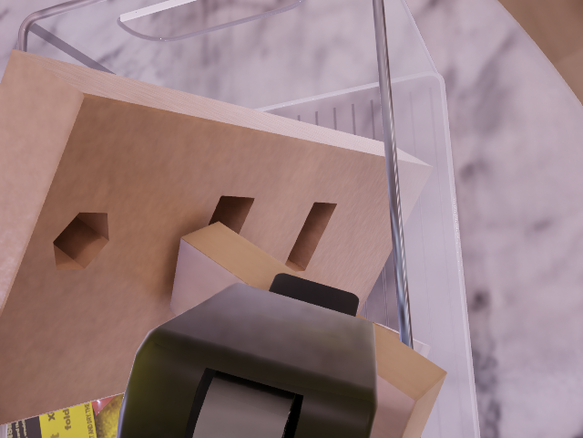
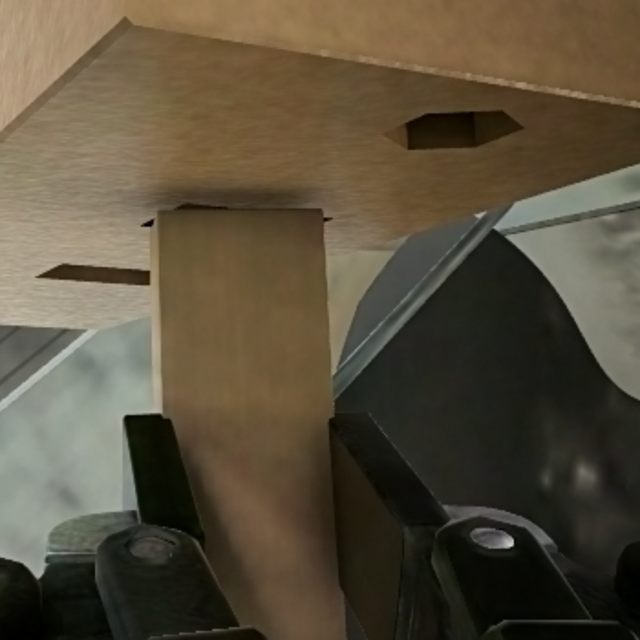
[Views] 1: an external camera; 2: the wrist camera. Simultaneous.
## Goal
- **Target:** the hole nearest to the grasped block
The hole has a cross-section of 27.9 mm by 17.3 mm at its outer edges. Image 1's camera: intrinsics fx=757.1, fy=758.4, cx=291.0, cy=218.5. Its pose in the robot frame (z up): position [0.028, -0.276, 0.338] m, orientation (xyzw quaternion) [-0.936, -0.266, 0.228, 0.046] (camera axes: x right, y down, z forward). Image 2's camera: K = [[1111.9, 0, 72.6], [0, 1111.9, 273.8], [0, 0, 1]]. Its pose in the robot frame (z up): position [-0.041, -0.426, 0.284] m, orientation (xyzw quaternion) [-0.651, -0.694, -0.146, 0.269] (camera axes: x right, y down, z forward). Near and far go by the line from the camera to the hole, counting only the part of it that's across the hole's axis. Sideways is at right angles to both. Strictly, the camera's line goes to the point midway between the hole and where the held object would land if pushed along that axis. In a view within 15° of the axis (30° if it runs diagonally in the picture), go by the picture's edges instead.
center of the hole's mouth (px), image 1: [219, 239]
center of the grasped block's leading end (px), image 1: [193, 265]
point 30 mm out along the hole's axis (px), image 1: [297, 292]
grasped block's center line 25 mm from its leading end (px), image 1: [259, 312]
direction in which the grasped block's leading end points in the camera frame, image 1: [-0.75, -0.47, 0.46]
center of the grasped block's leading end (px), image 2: [232, 220]
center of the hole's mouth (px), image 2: [235, 222]
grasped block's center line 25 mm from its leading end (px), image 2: [239, 378]
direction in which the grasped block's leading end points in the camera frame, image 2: [-0.01, -0.98, 0.19]
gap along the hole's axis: 2.7 mm
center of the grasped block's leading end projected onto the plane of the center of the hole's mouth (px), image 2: [232, 203]
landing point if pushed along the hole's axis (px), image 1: [186, 261]
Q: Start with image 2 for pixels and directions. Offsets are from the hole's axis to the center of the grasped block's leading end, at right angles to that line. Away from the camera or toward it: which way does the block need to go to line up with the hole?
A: away
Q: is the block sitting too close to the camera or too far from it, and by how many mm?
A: too close to the camera, 13.1 mm
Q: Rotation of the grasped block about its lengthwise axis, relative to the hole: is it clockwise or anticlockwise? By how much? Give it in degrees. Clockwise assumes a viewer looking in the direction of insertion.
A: 20° anticlockwise
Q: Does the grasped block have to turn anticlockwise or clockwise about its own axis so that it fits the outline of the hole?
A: clockwise
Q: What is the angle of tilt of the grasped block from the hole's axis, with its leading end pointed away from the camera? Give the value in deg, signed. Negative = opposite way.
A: 0
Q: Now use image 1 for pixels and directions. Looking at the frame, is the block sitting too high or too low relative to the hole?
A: Too low
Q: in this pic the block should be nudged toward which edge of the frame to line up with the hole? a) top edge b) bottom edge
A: a
